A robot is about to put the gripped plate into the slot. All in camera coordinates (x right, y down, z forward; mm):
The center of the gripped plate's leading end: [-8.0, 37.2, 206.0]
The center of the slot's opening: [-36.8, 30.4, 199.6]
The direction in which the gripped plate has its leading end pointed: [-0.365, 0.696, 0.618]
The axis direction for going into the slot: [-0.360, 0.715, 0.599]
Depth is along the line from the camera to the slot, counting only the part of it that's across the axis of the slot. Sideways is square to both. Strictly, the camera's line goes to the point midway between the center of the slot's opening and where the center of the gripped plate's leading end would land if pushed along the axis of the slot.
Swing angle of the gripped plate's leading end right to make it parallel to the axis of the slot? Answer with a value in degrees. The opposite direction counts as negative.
0.7
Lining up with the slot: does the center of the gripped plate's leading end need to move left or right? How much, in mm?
left, 29.1 mm
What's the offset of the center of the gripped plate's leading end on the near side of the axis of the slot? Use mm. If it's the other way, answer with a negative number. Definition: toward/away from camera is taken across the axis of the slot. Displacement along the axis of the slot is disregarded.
-8.2
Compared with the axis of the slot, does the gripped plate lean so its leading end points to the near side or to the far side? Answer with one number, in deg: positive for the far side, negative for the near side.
1.4
